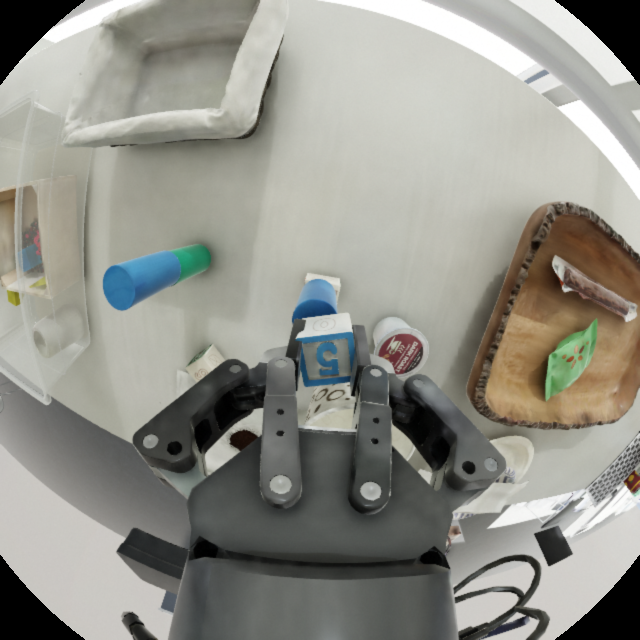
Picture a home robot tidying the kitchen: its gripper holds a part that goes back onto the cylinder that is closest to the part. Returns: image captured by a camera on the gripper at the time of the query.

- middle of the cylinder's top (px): (315, 321)
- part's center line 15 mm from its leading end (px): (327, 349)
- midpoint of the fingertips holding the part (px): (327, 335)
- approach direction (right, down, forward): [0.03, -0.36, 0.93]
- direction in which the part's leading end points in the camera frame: [0.03, -0.36, 0.93]
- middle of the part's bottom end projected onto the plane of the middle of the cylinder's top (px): (328, 333)
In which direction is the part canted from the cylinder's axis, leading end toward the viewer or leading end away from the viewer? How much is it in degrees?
0°
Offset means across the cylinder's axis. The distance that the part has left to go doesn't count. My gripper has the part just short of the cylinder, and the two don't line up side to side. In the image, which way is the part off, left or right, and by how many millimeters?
Right, 8.6 mm
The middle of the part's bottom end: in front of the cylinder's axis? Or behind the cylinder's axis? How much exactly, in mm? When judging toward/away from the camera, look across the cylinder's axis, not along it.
7.7 mm behind
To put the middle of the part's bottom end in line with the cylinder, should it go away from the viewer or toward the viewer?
toward
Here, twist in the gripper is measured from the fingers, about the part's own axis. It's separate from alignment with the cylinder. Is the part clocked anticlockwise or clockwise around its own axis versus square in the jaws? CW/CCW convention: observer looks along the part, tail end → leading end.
anticlockwise
